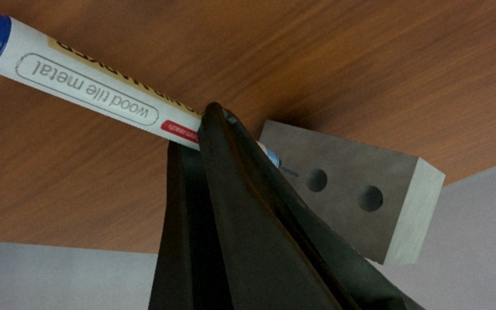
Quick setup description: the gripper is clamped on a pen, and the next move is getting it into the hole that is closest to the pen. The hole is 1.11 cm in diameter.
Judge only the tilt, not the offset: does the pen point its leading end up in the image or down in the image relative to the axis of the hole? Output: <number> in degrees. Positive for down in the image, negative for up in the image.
4
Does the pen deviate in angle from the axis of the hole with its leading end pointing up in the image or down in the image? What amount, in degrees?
4° down
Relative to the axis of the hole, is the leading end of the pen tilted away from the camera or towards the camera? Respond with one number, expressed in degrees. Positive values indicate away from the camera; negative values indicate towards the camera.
1
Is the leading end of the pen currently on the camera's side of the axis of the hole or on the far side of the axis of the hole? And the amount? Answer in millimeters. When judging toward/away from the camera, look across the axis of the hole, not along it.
0.5 mm to the far side
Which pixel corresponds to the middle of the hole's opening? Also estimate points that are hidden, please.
(316, 180)
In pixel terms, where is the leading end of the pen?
(297, 175)
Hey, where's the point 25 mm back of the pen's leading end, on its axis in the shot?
(266, 161)
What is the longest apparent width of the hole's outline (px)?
24
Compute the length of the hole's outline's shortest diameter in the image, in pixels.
21
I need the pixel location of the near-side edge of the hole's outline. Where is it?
(326, 183)
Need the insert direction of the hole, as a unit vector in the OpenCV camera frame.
[0.61, 0.19, 0.77]
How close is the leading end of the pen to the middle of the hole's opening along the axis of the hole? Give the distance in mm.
16.0 mm
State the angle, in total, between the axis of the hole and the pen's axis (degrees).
4
